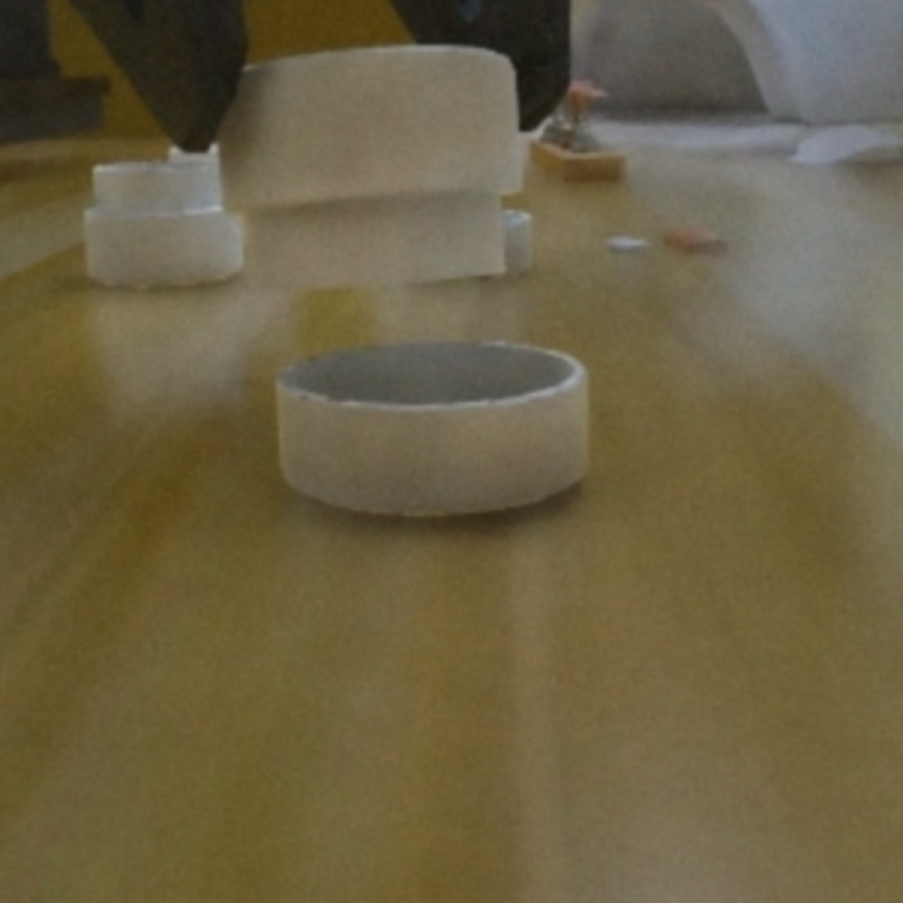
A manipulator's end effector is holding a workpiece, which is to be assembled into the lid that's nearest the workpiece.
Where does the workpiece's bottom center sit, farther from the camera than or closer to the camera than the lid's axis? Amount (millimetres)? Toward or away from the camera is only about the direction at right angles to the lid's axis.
Farther, 8.4 mm

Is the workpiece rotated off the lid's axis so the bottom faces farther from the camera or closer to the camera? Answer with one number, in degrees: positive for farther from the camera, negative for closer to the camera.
-7.5

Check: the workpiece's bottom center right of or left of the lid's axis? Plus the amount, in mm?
Left, 5.5 mm

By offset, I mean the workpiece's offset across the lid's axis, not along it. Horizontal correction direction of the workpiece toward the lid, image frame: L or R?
R

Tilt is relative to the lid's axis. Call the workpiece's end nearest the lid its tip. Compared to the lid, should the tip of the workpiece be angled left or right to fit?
Left.

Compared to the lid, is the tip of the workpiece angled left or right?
Right.
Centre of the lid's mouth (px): (430, 370)
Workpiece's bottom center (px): (377, 282)
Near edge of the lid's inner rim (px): (434, 404)
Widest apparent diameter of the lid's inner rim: 285 px
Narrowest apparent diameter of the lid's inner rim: 61 px
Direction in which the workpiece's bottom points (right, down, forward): [0.07, 1.00, 0.06]
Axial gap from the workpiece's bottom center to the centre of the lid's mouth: 8.7 mm
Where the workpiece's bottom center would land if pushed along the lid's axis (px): (380, 356)
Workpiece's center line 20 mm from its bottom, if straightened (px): (371, 104)
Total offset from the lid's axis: 10.0 mm
